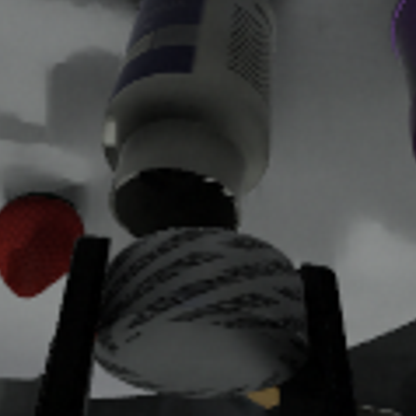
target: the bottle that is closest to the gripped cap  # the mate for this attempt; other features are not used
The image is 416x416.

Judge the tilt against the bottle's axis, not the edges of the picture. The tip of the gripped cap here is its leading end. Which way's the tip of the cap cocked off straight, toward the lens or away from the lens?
Away

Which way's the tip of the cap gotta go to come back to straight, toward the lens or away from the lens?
Toward

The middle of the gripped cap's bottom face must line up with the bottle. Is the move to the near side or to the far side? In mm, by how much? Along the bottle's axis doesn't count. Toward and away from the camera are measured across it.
far side, 12.7 mm
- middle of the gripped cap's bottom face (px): (203, 284)
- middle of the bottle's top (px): (175, 213)
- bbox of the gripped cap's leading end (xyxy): [105, 225, 300, 328]
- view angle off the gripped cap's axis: 58°
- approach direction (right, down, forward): [0.08, -0.80, 0.59]
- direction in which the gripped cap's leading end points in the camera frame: [0.01, -0.78, 0.62]
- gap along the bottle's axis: 26.1 mm
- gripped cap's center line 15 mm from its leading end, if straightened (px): (194, 355)
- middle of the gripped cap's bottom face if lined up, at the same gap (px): (159, 306)
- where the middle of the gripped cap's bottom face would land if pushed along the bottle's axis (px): (214, 186)
